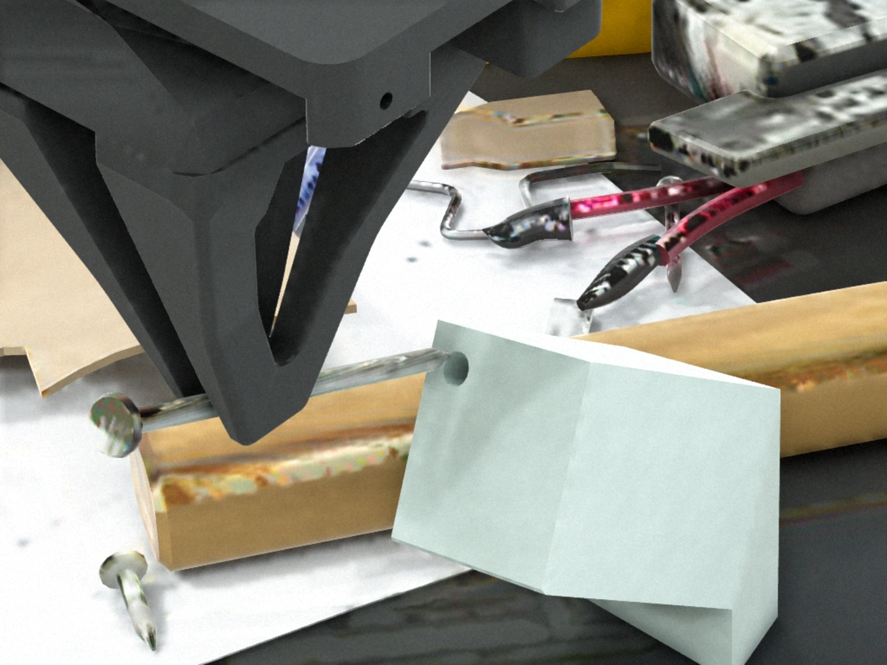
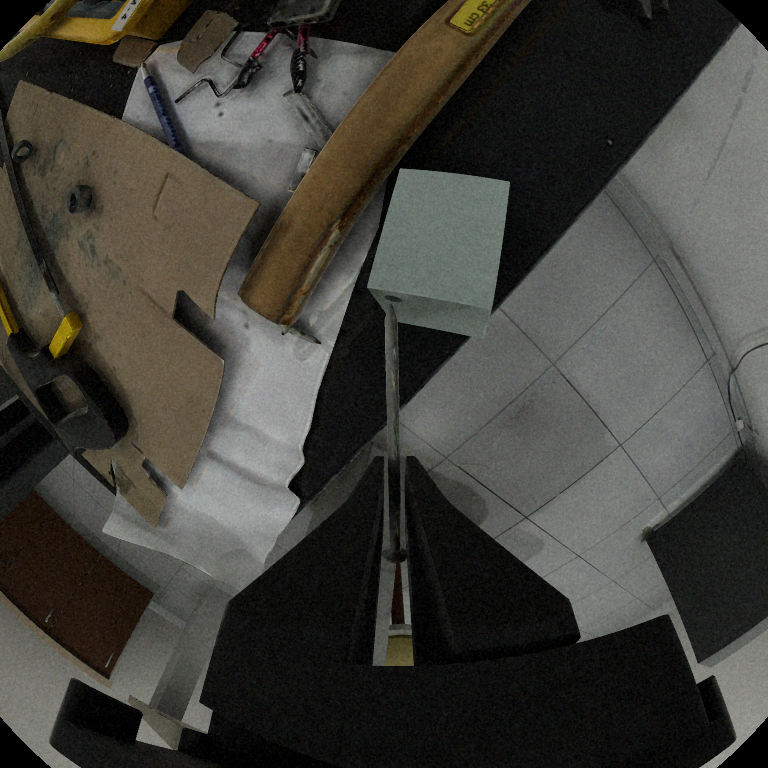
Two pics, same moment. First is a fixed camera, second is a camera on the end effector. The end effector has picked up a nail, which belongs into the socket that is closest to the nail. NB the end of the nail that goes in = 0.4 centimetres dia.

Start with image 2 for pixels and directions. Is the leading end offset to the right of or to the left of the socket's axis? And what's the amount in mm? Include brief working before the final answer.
Leading end at (390, 303), socket at (393, 298)
Gap along the axis ≈ 2.4 mm
Pushed straight in, it lands at (392, 296)
Its miss has a component of 1.5 px left
Scale that way ≈ 3.14 px/mm
Offset = 1.5 / 3.14 = 0.5 mm
Final answer: left, 0.5 mm

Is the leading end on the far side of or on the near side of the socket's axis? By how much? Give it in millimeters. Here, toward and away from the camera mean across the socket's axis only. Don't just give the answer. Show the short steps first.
Image 2: leading end at (390, 303), socket at (393, 298)
Image 1: leading end at (448, 355), socket at (456, 369)
Let g be the gap along the axis, d the offset away from image 2's camera, and s the offset to the right in image 2
s ≈ -0.5 mm
In image 2 it looks 1.8 mm out along the axis: 0.96 g + 0.28 d = 1.8
In image 1 it looks -2.1 mm across the axis (down is positive): 0.93 d + 0.36 s = -2.1
Solving: g = 2.5 mm, d = -2.1 mm
Final answer: near side, 2.1 mm

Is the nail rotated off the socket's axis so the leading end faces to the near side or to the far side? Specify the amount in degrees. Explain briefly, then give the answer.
If it were straight, the nail would be seen about 74° from end-on
It's seen about 82° from end-on
Its back end leans 82 - 74 = 8° to the far side, so its leading end points to the near side
Final answer: near side, 8°
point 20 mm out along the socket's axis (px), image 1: (370, 357)
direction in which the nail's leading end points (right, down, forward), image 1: [0.58, -0.11, 0.81]
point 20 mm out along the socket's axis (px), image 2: (378, 358)
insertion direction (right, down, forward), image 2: [0.23, -0.97, 0.04]
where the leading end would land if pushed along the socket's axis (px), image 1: (458, 357)

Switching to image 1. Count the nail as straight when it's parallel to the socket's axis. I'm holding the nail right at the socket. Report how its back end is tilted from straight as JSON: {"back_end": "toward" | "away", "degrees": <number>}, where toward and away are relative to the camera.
{"back_end": "toward", "degrees": 12}

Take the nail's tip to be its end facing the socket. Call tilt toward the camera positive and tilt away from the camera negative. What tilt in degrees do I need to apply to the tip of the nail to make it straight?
+12°
